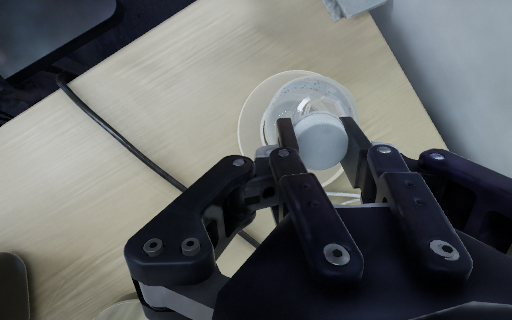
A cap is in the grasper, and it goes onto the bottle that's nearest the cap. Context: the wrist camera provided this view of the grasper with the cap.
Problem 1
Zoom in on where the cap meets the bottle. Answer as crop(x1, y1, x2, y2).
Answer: crop(240, 50, 400, 210)
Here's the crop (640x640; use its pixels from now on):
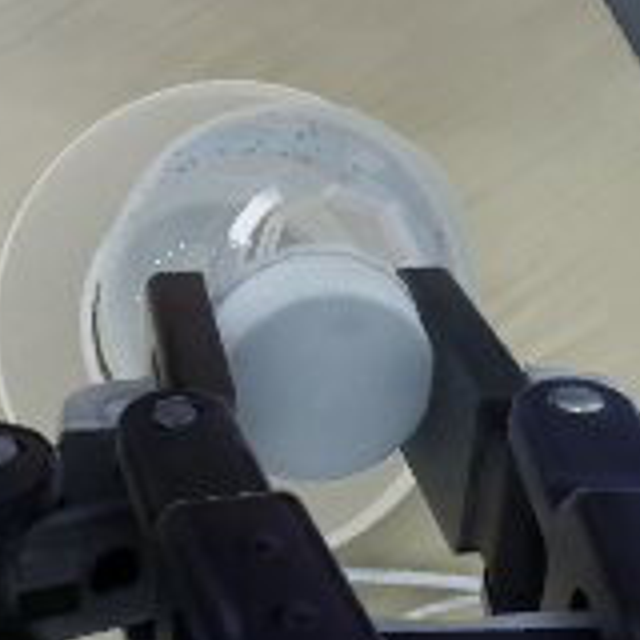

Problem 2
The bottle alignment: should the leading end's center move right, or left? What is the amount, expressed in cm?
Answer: 0.70 cm right

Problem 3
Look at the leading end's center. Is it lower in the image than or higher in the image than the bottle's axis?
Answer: Lower

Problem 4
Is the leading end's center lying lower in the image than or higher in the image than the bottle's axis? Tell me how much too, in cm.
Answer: 1.07 cm lower

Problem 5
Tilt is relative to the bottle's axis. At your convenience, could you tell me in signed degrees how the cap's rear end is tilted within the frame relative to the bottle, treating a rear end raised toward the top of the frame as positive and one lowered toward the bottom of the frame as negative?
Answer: -28.4°

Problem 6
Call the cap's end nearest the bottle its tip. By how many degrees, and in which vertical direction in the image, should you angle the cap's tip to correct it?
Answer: 28.4° down
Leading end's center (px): (305, 345)
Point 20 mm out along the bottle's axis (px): (373, 256)

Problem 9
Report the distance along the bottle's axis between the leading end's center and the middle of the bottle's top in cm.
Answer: Unclear when looking along the axis: probably 0.40 to 2.20 cm. A side view would help.
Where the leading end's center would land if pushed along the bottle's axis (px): (288, 346)
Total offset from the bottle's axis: 1.28 cm
